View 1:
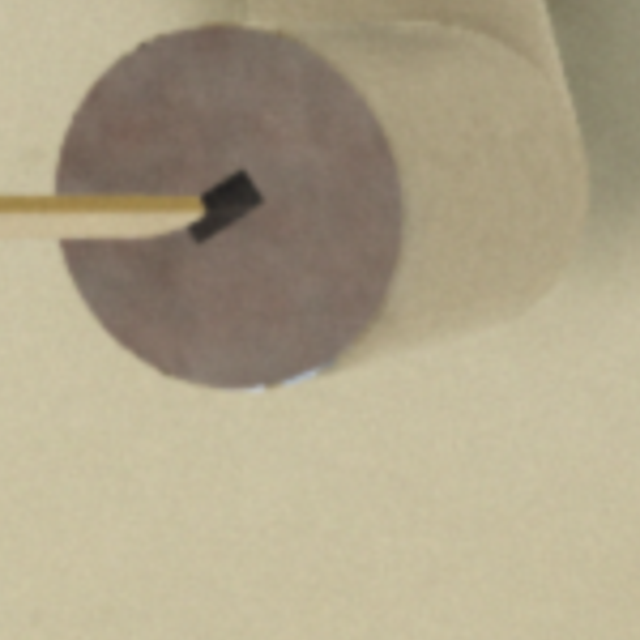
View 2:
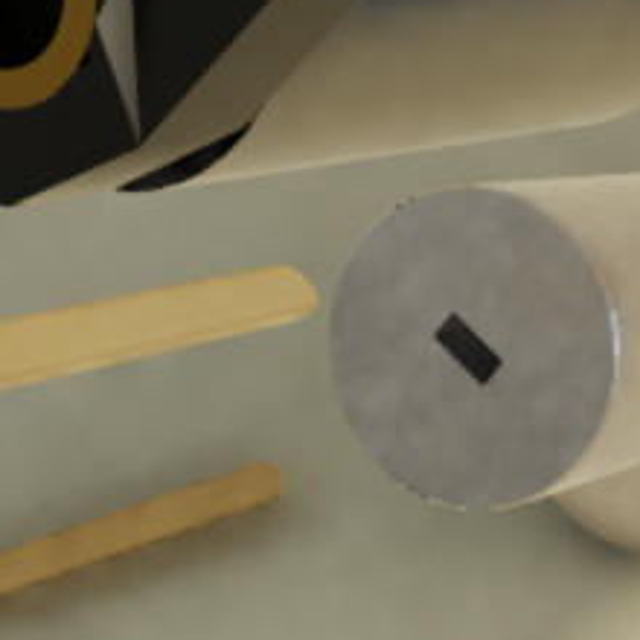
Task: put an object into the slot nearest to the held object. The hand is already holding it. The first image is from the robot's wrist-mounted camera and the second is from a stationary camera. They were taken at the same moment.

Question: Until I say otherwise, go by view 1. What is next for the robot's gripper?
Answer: Swing the object's back end 3 deg down in the image, pivoting on its leading end. Turn it 8 deg counterclockwise, as seen from its back end. Shift the object 7.5 mm away from the camera. Then slide it straight in.

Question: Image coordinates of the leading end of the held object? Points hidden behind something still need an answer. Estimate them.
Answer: [185, 216]

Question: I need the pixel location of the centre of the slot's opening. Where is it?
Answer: [220, 207]

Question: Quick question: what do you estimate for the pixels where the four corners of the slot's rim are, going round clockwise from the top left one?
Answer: [177, 212], [243, 168], [265, 201], [197, 245]

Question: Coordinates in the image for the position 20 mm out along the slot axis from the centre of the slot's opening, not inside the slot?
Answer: [107, 221]

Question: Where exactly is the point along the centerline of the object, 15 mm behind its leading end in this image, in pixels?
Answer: [80, 217]

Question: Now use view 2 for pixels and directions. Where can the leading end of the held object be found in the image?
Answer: [306, 288]

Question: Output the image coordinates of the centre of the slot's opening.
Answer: [468, 348]

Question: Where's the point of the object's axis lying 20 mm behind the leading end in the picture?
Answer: [156, 320]

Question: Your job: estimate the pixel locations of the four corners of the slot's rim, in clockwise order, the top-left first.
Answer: [453, 310], [503, 362], [483, 387], [433, 335]

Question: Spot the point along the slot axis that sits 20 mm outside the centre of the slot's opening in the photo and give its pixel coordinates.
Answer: [355, 371]

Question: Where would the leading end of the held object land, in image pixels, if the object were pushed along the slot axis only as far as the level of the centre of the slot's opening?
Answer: [440, 270]

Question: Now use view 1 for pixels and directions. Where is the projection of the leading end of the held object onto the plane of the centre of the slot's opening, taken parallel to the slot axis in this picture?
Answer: [312, 200]

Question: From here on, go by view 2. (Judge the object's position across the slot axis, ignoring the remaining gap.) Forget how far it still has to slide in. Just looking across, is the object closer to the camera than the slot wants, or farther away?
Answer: farther away

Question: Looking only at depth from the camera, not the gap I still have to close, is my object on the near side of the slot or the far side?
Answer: It's on the far side.
